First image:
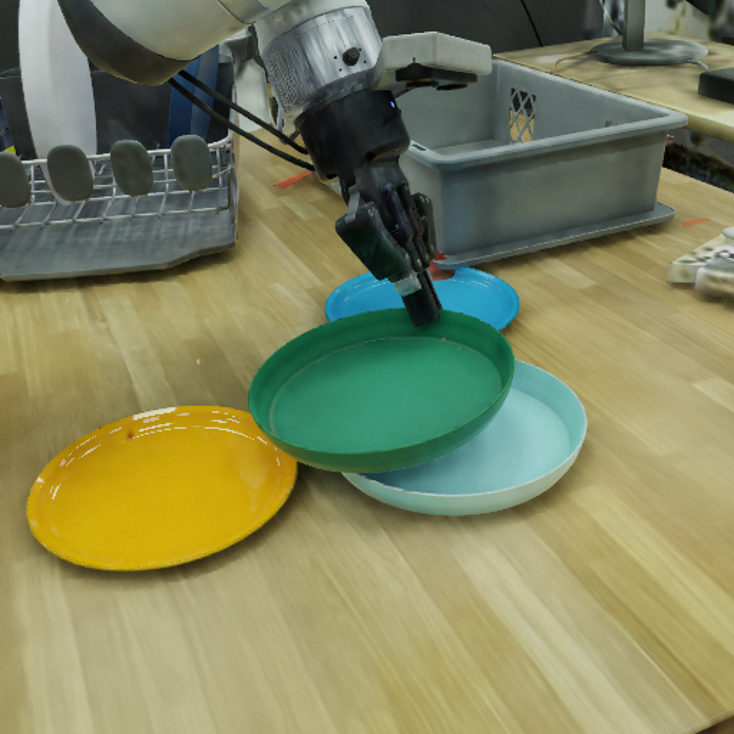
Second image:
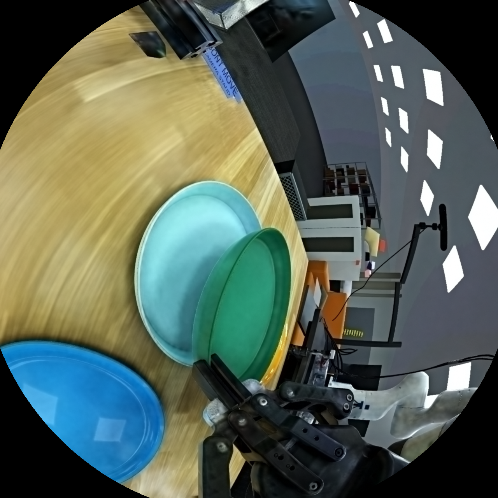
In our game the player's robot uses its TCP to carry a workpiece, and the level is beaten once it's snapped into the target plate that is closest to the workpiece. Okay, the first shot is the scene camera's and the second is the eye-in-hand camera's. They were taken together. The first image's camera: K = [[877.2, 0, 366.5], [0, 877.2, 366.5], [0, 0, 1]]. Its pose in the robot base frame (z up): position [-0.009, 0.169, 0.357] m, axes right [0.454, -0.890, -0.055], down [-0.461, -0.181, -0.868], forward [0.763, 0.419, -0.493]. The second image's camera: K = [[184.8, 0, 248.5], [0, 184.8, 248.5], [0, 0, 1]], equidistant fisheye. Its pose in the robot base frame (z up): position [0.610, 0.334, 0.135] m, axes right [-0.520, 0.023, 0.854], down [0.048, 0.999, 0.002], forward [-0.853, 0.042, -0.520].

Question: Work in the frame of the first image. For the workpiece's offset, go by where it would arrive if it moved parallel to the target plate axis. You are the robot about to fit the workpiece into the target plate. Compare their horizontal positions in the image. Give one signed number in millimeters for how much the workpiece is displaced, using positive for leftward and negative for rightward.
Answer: +46.2 mm
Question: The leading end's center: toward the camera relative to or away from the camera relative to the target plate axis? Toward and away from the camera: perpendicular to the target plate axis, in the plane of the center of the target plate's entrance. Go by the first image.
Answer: away
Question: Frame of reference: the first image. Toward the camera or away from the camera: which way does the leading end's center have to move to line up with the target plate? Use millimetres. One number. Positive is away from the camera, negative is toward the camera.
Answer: -4.4
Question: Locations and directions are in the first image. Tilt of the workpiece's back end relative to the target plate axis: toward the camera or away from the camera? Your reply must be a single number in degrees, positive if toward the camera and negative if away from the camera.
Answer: +2
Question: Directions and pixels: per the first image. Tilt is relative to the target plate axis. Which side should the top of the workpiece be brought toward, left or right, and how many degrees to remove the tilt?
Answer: Right, 6°
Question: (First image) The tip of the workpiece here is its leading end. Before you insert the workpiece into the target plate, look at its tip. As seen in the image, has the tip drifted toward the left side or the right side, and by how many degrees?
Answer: The right side, 6 degrees
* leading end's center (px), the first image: (384, 398)
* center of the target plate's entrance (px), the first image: (451, 413)
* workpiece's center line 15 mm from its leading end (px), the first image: (381, 380)
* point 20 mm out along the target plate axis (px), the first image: (450, 389)
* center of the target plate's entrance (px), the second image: (227, 276)
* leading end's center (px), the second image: (246, 315)
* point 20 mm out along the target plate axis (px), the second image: (244, 278)
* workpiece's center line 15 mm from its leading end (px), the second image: (259, 318)
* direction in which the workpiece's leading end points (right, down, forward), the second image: [-0.89, -0.09, 0.45]
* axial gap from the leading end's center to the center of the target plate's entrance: 11.0 mm
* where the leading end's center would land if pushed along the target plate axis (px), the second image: (237, 313)
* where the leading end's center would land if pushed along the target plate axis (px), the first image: (385, 412)
